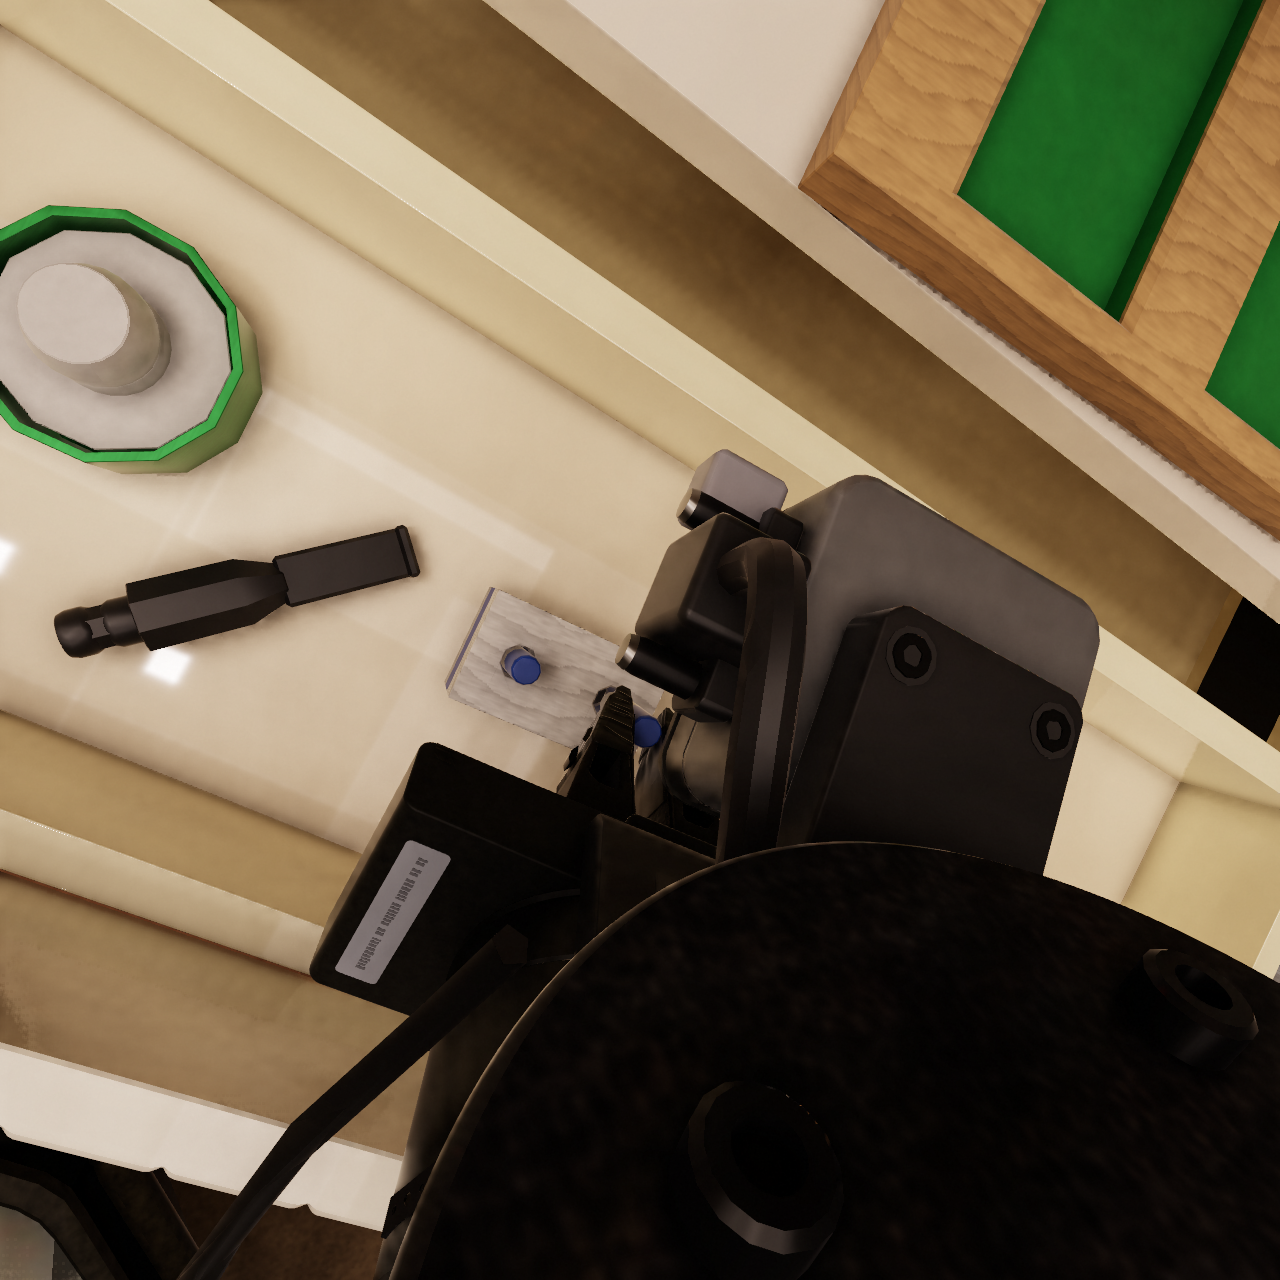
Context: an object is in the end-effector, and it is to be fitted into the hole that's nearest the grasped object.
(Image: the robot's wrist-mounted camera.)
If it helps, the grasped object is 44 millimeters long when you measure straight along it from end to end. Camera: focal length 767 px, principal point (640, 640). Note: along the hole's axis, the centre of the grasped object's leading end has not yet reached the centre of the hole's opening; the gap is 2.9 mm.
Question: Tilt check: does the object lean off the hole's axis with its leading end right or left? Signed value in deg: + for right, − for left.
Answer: 3
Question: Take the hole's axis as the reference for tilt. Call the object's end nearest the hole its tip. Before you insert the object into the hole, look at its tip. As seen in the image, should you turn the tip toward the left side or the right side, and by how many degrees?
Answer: The left side, 3 degrees
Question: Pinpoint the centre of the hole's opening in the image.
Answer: (609, 703)
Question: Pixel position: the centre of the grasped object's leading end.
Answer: (613, 705)
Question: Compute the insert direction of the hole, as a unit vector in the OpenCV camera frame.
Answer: [-0.28, -0.09, 0.95]
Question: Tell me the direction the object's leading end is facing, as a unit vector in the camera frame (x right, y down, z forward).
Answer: [-0.23, -0.08, 0.97]
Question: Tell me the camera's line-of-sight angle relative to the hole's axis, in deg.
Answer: 17 degrees
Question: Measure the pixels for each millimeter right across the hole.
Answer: 3.0
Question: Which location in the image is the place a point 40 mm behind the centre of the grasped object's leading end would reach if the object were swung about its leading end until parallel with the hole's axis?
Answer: (651, 731)
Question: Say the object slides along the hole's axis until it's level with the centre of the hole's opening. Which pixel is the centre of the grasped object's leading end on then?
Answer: (611, 703)
